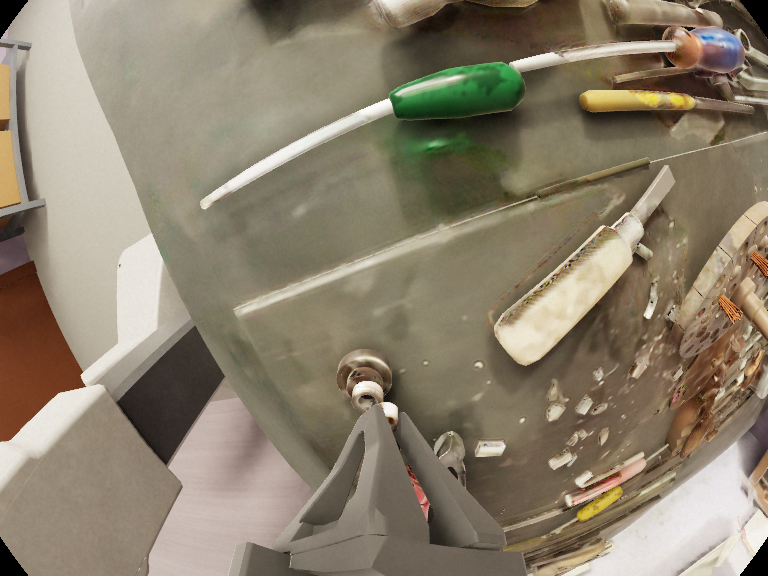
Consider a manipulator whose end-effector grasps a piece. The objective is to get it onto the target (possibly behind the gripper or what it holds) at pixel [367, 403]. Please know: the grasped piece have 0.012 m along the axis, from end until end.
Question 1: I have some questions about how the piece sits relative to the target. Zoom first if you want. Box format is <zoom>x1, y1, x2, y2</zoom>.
<zoom>300, 340, 420, 460</zoom>
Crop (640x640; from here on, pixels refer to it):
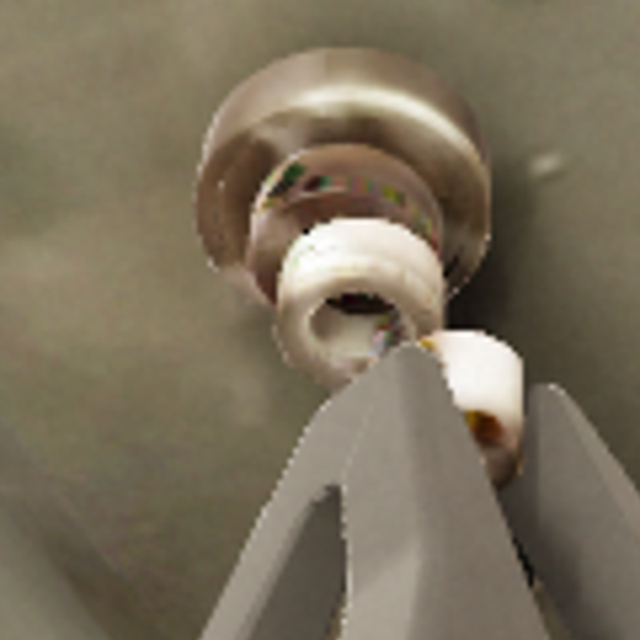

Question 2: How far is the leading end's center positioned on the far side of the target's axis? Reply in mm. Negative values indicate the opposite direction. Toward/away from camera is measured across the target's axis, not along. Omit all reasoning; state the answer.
-0.7

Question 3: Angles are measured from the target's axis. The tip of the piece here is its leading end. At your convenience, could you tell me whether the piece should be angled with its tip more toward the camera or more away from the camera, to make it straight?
Away

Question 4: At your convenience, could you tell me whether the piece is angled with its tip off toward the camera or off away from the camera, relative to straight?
Toward

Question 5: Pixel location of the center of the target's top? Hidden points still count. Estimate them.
[358, 338]

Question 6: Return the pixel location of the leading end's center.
[461, 363]

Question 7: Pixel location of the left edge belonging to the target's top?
[271, 334]

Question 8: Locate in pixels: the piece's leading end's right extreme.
[523, 367]

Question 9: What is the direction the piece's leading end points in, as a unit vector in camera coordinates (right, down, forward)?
[0.06, -0.50, 0.86]

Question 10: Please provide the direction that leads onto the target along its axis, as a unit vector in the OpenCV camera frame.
[0.01, -0.35, 0.94]

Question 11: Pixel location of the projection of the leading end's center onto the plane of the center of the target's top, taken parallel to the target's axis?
[461, 337]

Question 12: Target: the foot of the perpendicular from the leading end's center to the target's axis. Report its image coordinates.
[356, 364]

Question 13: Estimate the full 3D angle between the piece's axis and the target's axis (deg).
10°
